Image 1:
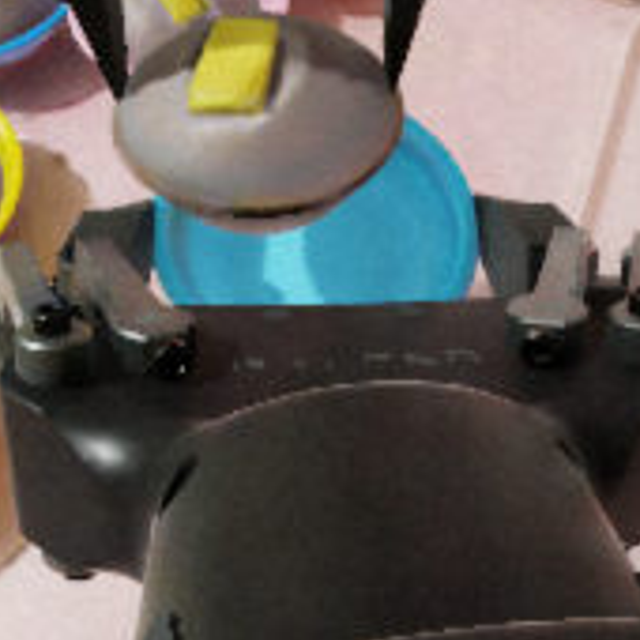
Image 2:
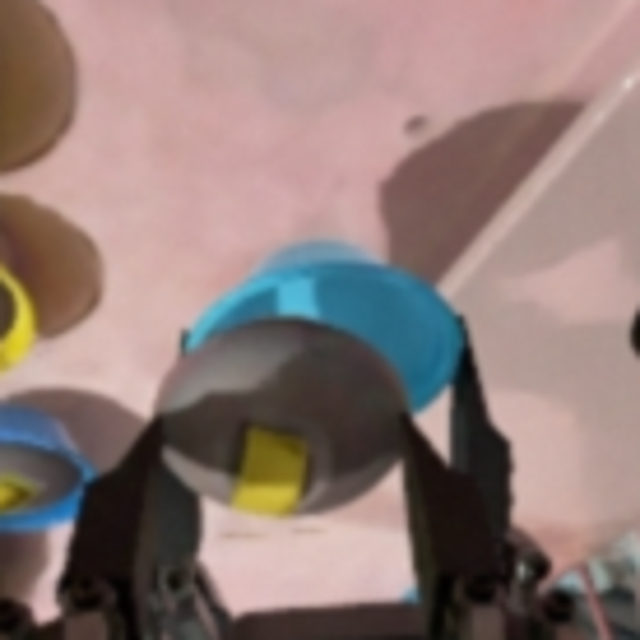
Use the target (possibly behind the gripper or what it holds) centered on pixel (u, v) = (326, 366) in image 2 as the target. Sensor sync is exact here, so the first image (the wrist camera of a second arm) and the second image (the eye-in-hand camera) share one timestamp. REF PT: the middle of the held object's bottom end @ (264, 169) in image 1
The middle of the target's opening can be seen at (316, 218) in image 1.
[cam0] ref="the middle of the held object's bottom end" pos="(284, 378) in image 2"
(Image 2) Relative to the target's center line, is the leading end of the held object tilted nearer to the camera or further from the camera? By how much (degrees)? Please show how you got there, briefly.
If it were straight, the held object would be seen about 52° from end-on
It's seen about 39° from end-on
Its rear end leans 52 - 39 = 13° nearer to the camera, so its leading end points further from the camera
Final answer: further, 13°

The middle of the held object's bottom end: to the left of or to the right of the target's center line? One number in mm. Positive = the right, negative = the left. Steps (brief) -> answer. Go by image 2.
Leading end at (284, 378), target at (326, 366)
Gap along the axis ≈ 9.3 mm
Pushed straight in, it lands at (282, 350)
Its miss has a component of 41.8 px to the left
Scale that way ≈ 3.72 px/mm
Offset = 41.8 / 3.72 = 11.2 mm
Final answer: -11.2

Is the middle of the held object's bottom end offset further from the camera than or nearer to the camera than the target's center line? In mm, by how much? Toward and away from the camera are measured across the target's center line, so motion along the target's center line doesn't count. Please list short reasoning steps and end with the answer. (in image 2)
Image 2: leading end at (284, 378), target at (326, 366)
Image 1: leading end at (264, 169), target at (316, 218)
Let g be the gap along the axis, d the offset away from image 2's camera, and s the offset to the right in image 2
s ≈ -11.2 mm
In image 2 it looks 1.9 mm out along the axis: 0.78 g + 0.62 d + 0.02 s = 1.9
In image 1 it looks 10.2 mm out along the axis: 0.5 g - 0.85 d + 0.15 s = 10.2
Solving: g = 9.4 mm, d = -8.4 mm
Final answer: nearer, 8.4 mm
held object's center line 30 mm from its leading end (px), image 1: (254, 64)
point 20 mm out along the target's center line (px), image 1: (320, 171)
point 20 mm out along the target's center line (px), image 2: (332, 426)
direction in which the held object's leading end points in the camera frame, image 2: [-0.04, -0.63, 0.78]
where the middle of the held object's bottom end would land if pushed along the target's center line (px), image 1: (264, 191)
